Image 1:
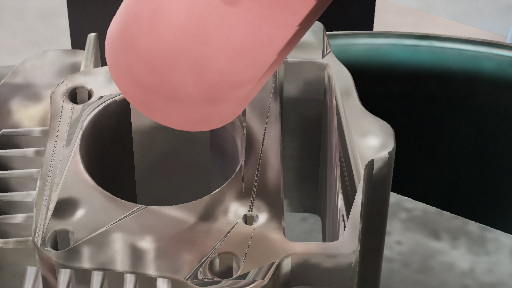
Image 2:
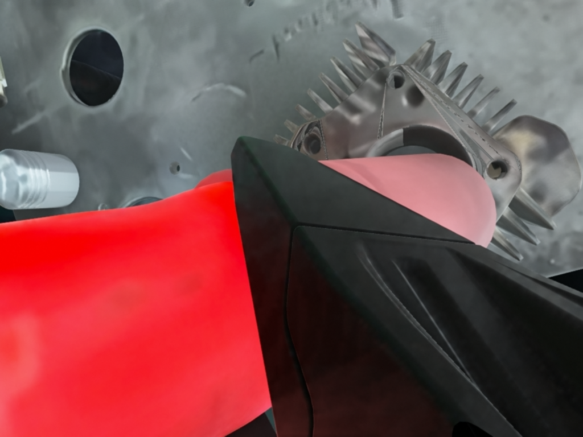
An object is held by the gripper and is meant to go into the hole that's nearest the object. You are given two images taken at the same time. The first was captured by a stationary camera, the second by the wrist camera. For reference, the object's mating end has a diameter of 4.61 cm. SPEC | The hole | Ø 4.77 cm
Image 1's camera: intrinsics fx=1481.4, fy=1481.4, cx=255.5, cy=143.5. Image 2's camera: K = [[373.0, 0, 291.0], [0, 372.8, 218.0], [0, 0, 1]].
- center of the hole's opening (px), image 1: [162, 144]
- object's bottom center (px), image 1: [181, 61]
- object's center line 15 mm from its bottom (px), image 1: [199, 34]
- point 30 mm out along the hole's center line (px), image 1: [158, 70]
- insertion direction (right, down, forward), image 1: [-0.01, 0.70, 0.72]
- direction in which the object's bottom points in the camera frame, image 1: [-0.38, 0.46, 0.80]
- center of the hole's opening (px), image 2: [413, 180]
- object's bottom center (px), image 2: [430, 213]
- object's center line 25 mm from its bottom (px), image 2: [400, 225]
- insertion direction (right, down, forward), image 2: [0.29, -0.07, 0.95]
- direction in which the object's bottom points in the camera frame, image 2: [0.67, -0.16, 0.73]
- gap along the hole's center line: 21 mm
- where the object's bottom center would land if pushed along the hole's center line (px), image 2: [427, 211]
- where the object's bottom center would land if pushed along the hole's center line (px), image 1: [182, 112]
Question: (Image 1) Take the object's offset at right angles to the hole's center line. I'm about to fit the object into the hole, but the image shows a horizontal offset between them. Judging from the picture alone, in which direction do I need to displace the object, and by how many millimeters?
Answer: Left, 6 mm.
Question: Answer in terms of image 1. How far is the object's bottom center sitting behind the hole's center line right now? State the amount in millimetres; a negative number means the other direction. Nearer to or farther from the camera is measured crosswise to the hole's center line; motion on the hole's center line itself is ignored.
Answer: 13
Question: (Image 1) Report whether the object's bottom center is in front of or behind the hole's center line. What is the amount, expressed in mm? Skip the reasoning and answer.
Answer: 13 mm behind
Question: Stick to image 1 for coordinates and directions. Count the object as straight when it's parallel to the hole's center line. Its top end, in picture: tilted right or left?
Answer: right
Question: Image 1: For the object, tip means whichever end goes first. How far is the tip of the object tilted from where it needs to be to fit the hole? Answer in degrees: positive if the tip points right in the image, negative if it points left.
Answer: -21°
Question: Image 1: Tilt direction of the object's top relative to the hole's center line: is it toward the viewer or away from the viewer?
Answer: toward
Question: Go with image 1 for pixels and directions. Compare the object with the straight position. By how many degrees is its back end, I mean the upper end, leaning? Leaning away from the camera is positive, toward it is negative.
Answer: -16°
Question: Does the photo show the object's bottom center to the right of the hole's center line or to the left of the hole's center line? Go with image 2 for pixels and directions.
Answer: right
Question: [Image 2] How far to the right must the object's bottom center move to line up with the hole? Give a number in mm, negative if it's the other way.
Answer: -6
